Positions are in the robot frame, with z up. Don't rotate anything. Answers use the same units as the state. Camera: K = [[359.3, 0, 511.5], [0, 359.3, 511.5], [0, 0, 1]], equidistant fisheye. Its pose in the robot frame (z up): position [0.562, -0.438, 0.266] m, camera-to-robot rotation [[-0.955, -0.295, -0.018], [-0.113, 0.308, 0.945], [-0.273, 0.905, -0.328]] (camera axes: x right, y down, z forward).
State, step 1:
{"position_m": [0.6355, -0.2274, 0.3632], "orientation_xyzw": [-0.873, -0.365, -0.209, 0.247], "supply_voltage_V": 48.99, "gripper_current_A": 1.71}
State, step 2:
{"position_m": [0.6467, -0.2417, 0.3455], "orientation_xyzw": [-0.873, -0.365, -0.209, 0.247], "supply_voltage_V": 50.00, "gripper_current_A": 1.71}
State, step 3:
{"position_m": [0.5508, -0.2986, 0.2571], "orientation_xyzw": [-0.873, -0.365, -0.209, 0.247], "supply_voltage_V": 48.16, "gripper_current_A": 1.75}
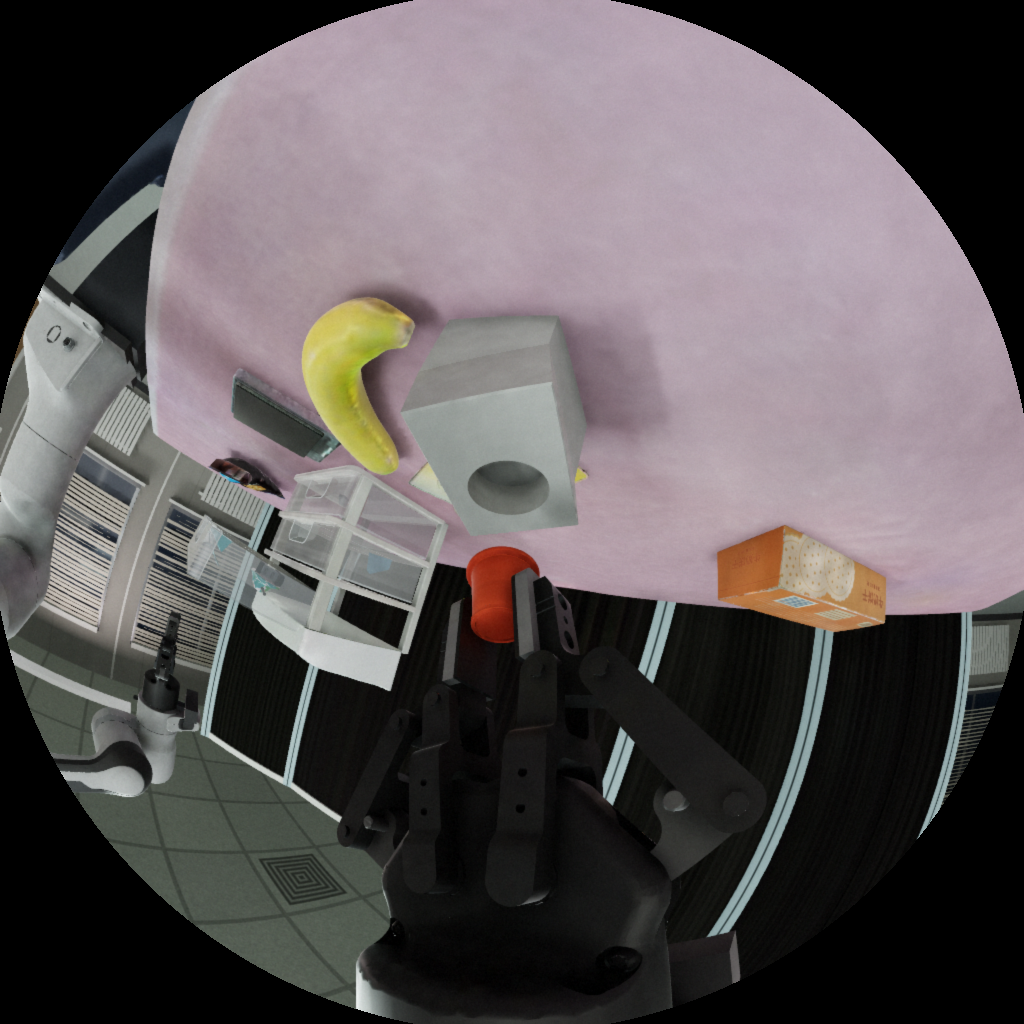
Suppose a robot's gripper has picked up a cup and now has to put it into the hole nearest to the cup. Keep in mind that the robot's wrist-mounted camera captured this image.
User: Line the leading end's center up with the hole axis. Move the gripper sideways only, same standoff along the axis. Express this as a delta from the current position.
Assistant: [0.0031, -0.0205, -0.0065]
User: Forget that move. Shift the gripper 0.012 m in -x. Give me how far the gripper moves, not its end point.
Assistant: [-0.0120, 0.0000, 0.0000]
